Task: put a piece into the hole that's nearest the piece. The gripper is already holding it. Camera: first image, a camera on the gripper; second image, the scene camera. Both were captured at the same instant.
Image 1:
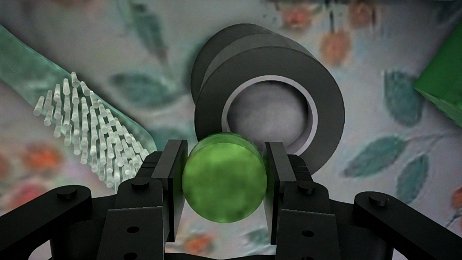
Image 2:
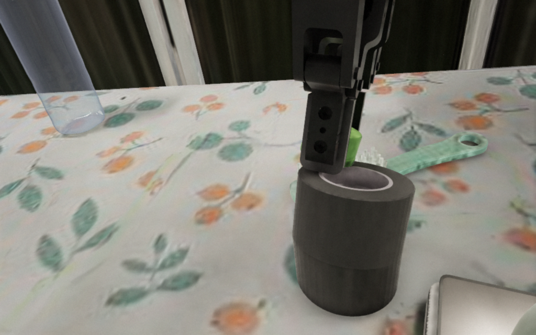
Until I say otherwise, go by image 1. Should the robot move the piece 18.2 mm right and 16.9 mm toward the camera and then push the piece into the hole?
No. Tilt the piece's back end 10.2 degrees away from the camera, pivoting on its leading end. Then make that move, and guide it straight in.
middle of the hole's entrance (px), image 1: (269, 122)
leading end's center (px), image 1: (225, 170)
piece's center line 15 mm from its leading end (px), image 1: (224, 182)
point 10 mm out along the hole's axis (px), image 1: (271, 131)
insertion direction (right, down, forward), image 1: [0.01, -0.35, 0.94]
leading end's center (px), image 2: (326, 155)
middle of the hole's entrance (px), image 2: (355, 176)
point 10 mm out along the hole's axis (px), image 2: (357, 157)
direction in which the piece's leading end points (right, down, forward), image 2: [-0.23, 0.90, 0.37]
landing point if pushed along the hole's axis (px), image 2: (325, 162)
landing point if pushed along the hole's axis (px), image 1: (225, 166)
